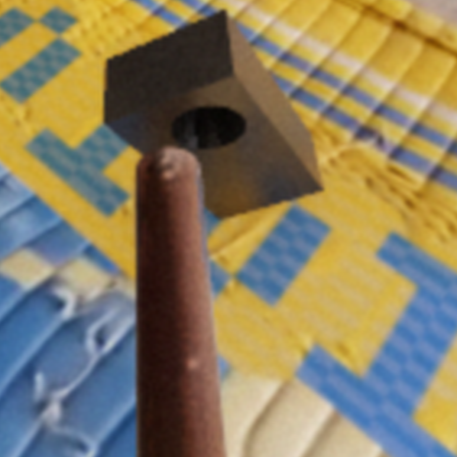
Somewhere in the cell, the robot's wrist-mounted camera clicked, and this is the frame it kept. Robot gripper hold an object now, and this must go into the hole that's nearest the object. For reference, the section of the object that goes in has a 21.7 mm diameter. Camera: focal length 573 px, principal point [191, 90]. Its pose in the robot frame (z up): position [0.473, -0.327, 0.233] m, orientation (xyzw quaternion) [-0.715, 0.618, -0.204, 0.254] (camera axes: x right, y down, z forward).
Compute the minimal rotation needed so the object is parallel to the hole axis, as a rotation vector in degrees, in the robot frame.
[0, -2, 0]
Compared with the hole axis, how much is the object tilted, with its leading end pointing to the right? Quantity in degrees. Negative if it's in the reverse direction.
-1
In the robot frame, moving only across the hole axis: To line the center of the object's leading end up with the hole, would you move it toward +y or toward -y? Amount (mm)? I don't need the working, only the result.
-y, 14 mm
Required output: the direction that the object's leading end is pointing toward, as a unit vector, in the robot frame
[0.98, 0.22, -0.03]
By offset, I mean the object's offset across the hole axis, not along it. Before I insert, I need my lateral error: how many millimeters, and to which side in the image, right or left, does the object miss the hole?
15 mm, left
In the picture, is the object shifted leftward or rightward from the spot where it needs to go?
It's shifted leftward.
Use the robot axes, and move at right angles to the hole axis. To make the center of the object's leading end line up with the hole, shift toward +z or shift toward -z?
+z
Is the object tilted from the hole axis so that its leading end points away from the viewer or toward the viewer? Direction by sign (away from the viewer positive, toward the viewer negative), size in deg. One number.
+2
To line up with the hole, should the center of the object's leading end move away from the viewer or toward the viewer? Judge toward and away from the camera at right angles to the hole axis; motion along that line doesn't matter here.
toward
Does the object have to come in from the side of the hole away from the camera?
Yes
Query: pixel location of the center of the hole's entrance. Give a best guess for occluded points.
[208, 128]
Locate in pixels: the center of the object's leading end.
[167, 164]
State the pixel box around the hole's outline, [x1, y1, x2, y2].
[170, 105, 246, 148]
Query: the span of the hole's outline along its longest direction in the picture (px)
76 px
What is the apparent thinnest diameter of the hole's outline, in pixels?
43 px
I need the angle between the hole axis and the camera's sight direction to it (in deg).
56 degrees
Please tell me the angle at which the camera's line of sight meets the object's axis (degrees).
57 degrees
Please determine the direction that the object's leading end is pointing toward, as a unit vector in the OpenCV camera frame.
[-0.07, -0.77, 0.64]
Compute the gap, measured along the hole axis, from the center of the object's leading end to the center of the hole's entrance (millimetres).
9 mm
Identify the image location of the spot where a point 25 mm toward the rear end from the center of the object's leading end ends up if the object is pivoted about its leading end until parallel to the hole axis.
[170, 234]
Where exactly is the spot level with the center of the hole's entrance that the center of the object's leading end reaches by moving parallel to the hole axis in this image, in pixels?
[166, 141]
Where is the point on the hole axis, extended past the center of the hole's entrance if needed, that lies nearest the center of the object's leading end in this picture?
[210, 151]
